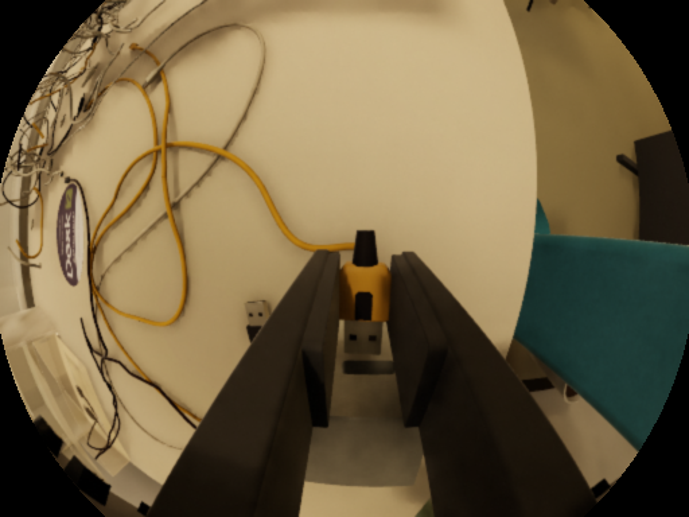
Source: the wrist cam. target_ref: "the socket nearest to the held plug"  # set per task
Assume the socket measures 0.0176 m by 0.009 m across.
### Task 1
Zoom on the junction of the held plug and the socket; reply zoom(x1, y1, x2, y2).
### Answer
zoom(230, 160, 490, 420)
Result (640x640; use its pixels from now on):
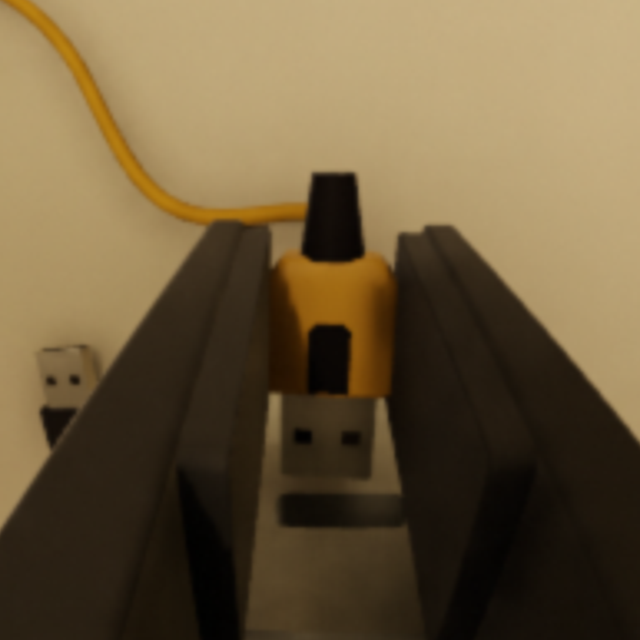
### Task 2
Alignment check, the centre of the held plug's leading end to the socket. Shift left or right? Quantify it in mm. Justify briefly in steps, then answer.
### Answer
Leading end at [326, 469], socket at [340, 509]
Gap along the axis ≈ 4.6 mm
Pushed straight in, it lands at [326, 498]
Its miss has a component of 14.8 px left
Scale that way ≈ 7.45 px/mm
Offset = 14.8 / 7.45 = 2.0 mm
=> right, 2.0 mm
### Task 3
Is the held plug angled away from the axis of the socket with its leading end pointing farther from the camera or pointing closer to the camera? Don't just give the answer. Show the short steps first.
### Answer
If it were straight, the held plug would be seen about 62° from end-on
It's seen about 59° from end-on
Its rear end leans 62 - 59 = 3° closer to the camera, so its leading end points farther from the camera
=> farther
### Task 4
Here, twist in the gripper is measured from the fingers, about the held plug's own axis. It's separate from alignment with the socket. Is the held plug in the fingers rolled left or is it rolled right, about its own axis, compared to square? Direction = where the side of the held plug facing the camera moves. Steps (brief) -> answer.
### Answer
Across its leading end, its midline runs from [281, 466] to [371, 471]
Square in the fingers, that would run from [281, 469] to [371, 469]
So it's rolled about 6° left
=> left
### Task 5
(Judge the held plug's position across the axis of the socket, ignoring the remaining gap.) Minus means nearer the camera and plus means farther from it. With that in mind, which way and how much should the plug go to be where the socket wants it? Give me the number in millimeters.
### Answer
-3.0 mm
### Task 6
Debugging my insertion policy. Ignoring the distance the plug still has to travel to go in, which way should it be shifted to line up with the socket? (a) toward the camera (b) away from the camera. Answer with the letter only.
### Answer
a
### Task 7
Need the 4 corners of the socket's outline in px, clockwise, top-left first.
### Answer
[278, 491], [404, 492], [410, 527], [270, 526]
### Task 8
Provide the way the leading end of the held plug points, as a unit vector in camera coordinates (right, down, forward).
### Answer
[0.00, 0.99, 0.17]
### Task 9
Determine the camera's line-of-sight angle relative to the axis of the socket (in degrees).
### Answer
58 degrees
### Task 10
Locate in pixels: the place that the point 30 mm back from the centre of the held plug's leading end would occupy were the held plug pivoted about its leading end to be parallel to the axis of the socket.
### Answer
[325, 246]
